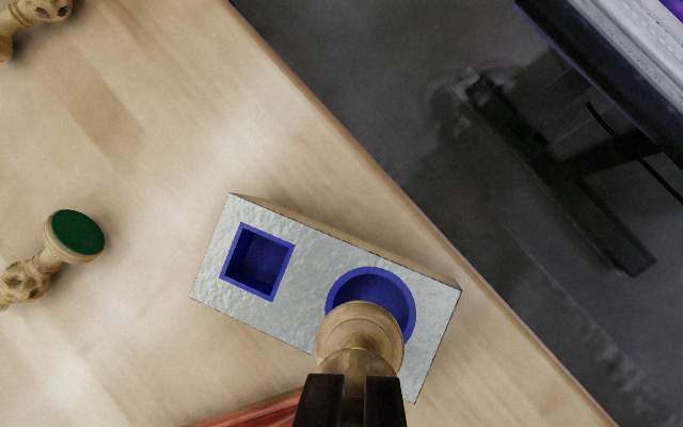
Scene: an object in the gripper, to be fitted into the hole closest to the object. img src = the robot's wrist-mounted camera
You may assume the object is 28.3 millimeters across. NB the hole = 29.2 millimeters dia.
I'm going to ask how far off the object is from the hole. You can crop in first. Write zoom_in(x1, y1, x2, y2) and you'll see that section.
zoom_in(250, 207, 470, 427)
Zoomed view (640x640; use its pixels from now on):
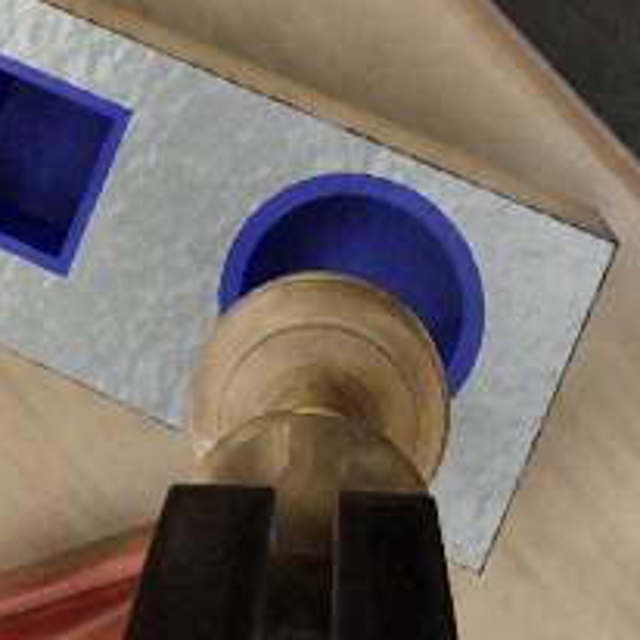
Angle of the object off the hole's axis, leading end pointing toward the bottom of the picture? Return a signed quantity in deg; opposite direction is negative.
-1.9
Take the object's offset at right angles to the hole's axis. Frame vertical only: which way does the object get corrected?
Toward the top
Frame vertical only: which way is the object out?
Toward the bottom
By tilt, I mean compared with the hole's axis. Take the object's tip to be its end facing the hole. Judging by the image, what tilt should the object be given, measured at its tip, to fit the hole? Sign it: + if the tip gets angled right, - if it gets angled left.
6.5°
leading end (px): [319, 395]
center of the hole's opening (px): [349, 306]
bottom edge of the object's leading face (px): [319, 521]
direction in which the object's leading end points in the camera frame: [0.06, -0.01, 1.00]
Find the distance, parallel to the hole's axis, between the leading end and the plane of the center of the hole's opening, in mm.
Can't tell exactly when looking along the axis: roughly 16 to 35 mm. A look from the side would settle it.
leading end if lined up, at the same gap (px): [326, 347]
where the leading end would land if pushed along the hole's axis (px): [343, 348]
